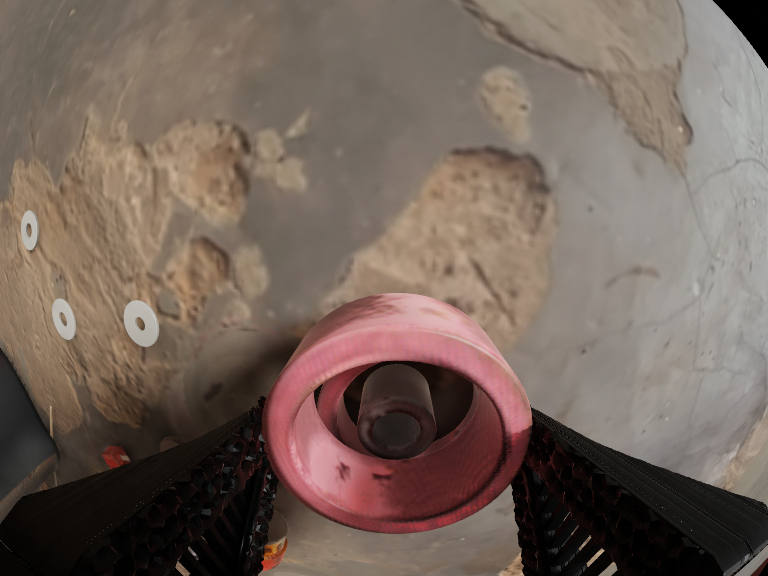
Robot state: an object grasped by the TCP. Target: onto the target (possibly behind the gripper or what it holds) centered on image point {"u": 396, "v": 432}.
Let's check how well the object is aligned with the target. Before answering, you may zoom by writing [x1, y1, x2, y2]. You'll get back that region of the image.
[250, 236, 590, 576]
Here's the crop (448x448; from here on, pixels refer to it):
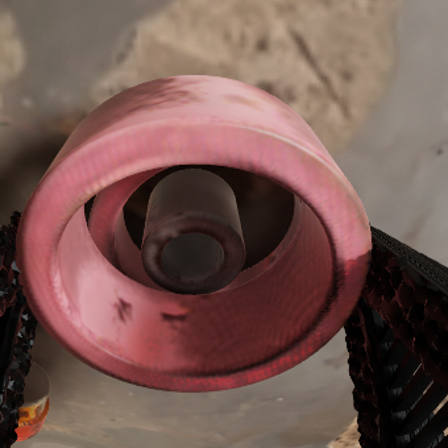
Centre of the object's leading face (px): (192, 213)
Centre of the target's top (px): (192, 259)
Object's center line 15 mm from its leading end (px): (193, 248)
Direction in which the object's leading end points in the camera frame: [0.03, -0.23, 0.97]
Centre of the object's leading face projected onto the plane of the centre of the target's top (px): (192, 207)
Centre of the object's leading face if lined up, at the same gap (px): (193, 265)
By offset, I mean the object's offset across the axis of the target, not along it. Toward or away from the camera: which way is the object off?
Toward the camera
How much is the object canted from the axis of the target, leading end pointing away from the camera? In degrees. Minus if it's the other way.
0
